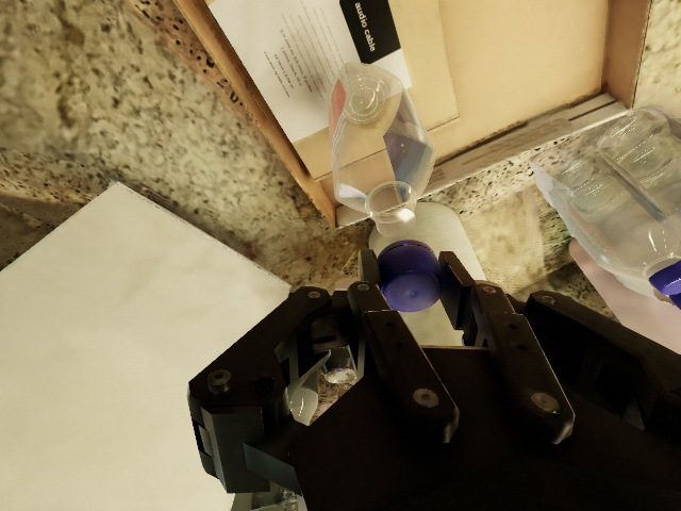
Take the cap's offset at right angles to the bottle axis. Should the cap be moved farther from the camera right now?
Yes
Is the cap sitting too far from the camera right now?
No
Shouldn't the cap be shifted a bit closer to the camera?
No
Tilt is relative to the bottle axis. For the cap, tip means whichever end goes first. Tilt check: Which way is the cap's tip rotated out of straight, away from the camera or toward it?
The tip is rotated 8° away from the camera.
